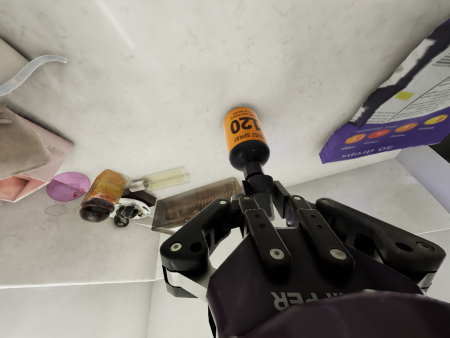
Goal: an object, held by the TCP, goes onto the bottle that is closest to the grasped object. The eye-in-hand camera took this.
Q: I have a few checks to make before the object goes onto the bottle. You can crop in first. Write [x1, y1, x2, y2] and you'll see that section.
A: [220, 130, 320, 230]
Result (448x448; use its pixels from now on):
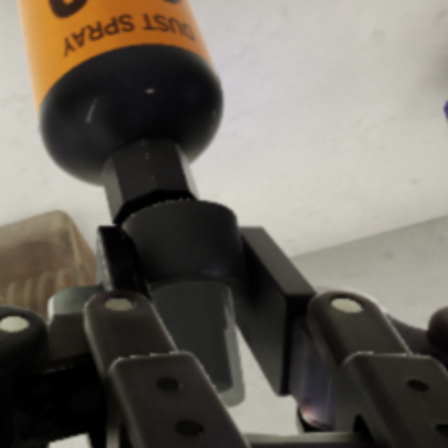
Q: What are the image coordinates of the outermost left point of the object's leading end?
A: (121, 232)
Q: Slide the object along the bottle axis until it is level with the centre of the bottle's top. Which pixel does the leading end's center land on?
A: (174, 213)
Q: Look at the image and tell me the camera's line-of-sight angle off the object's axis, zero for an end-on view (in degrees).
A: 65 degrees
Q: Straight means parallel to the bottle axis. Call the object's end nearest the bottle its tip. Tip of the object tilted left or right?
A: Right
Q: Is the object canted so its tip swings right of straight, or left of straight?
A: Right
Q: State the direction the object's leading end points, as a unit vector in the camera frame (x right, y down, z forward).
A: [-0.02, -0.87, 0.50]
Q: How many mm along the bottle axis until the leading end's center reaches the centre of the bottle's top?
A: 3.0 mm
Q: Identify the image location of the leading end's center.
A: (178, 224)
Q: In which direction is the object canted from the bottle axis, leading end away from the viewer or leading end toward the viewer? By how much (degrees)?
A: toward, 4 degrees
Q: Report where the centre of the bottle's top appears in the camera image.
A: (156, 214)
